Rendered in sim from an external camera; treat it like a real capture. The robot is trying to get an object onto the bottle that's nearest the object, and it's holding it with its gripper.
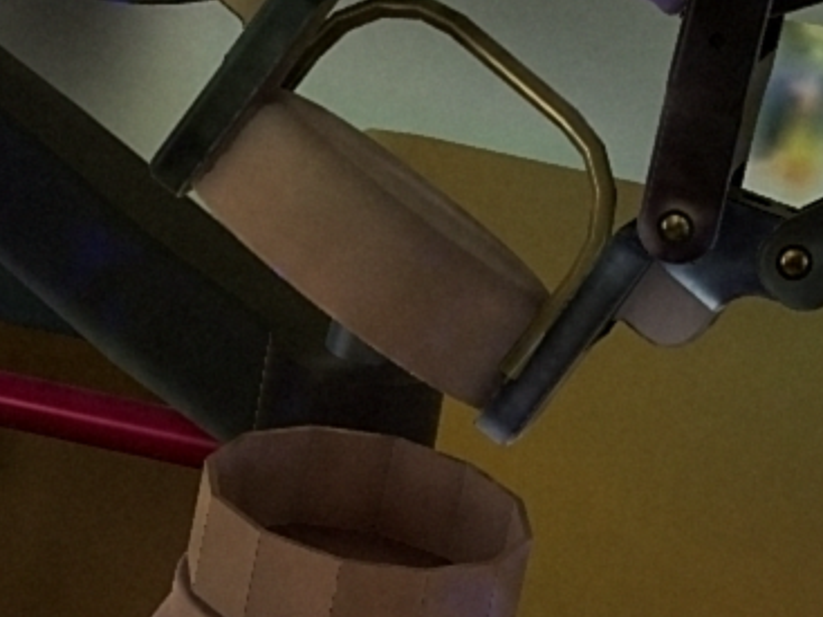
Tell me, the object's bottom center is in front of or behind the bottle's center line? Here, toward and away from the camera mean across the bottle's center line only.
in front
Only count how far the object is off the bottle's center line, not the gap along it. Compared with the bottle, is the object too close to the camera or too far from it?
Too close
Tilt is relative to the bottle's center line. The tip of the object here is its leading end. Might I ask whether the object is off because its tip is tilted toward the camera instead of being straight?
Yes
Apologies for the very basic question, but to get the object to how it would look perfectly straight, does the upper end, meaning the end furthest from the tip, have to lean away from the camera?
No
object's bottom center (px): (340, 294)
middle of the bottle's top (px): (369, 497)
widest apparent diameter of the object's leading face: 382 px
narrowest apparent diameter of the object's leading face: 47 px
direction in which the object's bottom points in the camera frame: [-0.62, 0.78, 0.09]
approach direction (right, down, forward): [-0.22, 0.91, 0.37]
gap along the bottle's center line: 34 mm
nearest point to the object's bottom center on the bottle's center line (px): (409, 300)
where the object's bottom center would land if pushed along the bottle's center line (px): (301, 492)
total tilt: 29.3°
